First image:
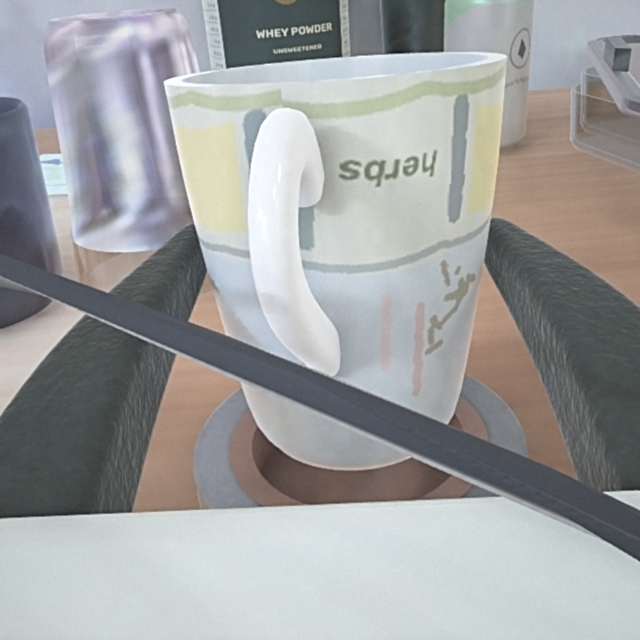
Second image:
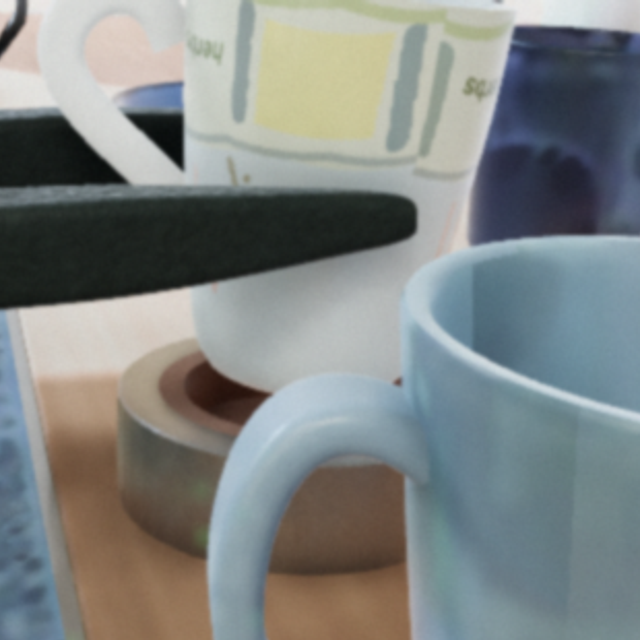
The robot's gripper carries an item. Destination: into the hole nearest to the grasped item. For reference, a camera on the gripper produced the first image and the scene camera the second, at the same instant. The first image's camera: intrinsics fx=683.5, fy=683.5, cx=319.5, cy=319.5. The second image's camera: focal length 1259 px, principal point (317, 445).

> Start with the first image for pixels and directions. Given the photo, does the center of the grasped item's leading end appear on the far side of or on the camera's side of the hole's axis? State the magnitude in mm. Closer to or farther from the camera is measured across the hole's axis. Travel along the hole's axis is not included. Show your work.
The first image: bottom at (354, 418), hole at (357, 435)
The second image: bottom at (300, 365), hole at (300, 387)
Let g be the gap along the axis, d the offset away from the first image's camera, and s the offset to the right in the first image
s ≈ -0.4 mm
In the first image it looks 4.5 mm out along the axis: 0.79 g + 0.61 d = 4.5
In the second image it looks -0.3 mm across the axis (right is positive): 0.97 d + 0.25 s = -0.3
Solving: g = 5.9 mm, d = -0.2 mm
Final answer: camera's side, 0.2 mm
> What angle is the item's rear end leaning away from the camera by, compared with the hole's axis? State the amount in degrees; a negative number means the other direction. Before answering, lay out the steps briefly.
Bottom at (354, 418)
50 mm back along its center line: (343, 237)
If it were straight, that would be at (344, 242)
The difference has a component of 5.9 px away from the camera
At about 1.57 px/mm, that's 5.9 / 1.57 = 3.8 mm
Its rear end leans asin(3.8 / 50) = 4° that way, so its bottom points towards the camera
Final answer: 4
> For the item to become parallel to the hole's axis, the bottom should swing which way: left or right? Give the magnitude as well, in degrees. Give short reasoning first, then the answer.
Bottom at (354, 418)
50 mm back along its center line: (343, 237)
If it were straight, that would be at (344, 242)
The difference has a component of 0.4 px left
At about 4.29 px/mm, that's 0.4 / 4.29 = 0.1 mm
Its rear end leans asin(0.1 / 50) = 0° that way
Final answer: 0°
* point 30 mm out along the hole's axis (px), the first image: (351, 338)
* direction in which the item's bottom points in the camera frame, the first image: [0.07, 0.91, 0.40]
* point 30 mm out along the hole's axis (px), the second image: (307, 269)
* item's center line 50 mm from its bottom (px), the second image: (329, 159)
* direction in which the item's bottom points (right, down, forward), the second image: [-0.14, 0.91, 0.39]
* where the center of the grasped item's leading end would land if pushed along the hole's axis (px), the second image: (299, 387)
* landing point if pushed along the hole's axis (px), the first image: (355, 436)
